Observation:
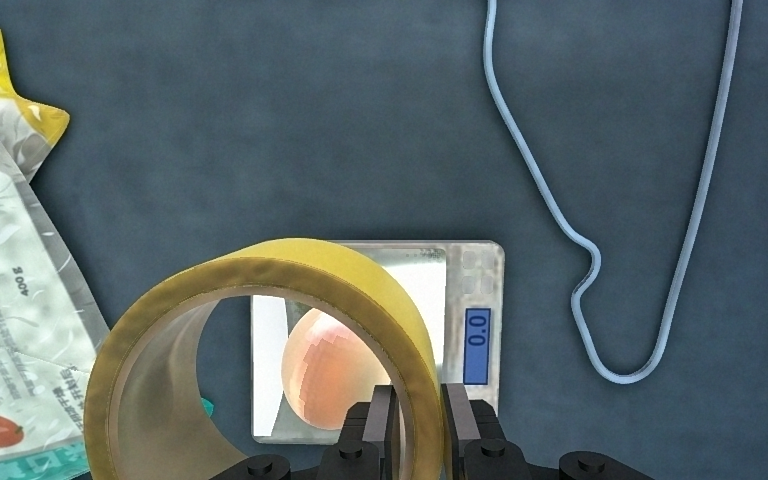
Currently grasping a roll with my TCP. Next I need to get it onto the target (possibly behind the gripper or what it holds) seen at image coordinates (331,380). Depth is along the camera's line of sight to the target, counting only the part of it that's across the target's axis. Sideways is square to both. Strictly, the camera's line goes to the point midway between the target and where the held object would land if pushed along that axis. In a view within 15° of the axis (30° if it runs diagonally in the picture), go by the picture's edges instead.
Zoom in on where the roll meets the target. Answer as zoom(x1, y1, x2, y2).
zoom(100, 90, 490, 480)
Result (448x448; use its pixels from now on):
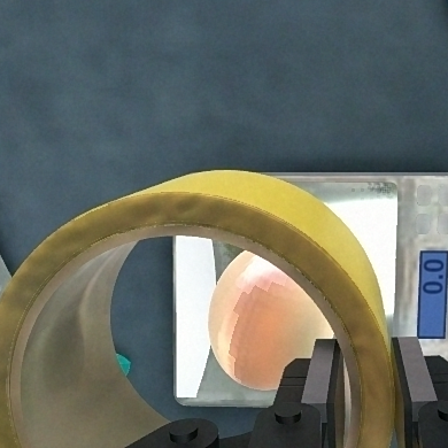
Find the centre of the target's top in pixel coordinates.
[265, 333]
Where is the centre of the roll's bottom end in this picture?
[230, 323]
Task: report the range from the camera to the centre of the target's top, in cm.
21.4 cm
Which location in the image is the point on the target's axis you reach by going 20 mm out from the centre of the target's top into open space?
[255, 357]
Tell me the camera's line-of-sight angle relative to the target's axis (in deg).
22°
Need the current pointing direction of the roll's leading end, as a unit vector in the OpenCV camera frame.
[0.06, -0.10, 0.99]
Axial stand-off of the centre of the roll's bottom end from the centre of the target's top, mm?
12.0 mm
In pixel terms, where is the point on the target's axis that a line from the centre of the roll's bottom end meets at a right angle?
[259, 347]
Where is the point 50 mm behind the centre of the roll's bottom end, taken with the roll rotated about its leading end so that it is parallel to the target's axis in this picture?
[187, 395]
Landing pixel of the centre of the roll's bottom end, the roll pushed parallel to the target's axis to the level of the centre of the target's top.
[237, 311]
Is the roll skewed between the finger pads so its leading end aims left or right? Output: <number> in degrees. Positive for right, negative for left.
0
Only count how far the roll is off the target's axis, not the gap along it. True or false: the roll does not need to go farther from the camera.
False
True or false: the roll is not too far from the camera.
True
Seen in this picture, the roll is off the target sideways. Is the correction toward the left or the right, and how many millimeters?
Toward the right, 12.2 mm
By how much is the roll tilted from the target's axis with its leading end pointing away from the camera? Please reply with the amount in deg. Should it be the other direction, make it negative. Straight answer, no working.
-1
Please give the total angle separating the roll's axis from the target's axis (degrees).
1°
